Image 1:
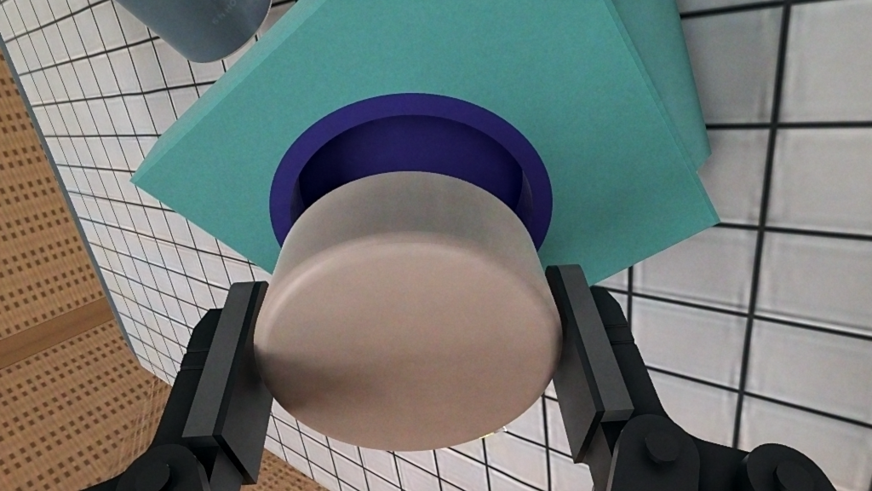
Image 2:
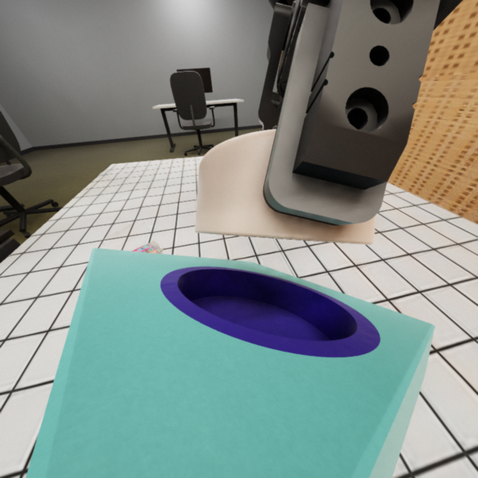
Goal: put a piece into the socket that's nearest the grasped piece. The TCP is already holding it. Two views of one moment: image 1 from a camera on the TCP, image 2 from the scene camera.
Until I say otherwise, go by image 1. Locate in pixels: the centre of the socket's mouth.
(413, 224)
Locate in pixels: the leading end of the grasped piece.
(410, 285)
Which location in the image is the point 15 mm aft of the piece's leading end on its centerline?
(410, 329)
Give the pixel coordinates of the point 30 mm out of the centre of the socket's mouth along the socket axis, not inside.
(415, 306)
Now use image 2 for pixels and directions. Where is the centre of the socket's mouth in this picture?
(261, 290)
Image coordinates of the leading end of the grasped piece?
(275, 238)
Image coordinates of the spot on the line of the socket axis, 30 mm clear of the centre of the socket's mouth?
(275, 219)
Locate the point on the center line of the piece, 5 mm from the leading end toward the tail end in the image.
(275, 226)
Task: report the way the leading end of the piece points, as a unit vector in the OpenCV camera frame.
[-0.07, 1.00, 0.02]
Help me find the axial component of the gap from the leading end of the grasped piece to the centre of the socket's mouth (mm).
22.4
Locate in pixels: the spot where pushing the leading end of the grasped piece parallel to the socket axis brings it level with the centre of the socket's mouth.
(264, 291)
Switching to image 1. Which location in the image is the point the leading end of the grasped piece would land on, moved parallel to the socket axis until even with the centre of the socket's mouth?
(408, 227)
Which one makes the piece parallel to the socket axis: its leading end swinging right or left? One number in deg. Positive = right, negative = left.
-0.3
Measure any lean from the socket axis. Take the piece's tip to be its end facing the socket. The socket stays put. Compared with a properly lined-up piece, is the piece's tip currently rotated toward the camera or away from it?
The tip is rotated 7.1° away from the camera.
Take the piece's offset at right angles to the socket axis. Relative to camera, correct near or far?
Near
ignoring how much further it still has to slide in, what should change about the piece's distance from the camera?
make it closer
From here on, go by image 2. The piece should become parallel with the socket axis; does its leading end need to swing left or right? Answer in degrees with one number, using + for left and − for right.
7.0
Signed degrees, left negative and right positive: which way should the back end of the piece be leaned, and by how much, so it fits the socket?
+7.0°
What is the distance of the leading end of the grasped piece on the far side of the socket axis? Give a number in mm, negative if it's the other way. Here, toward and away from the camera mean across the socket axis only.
-1.0
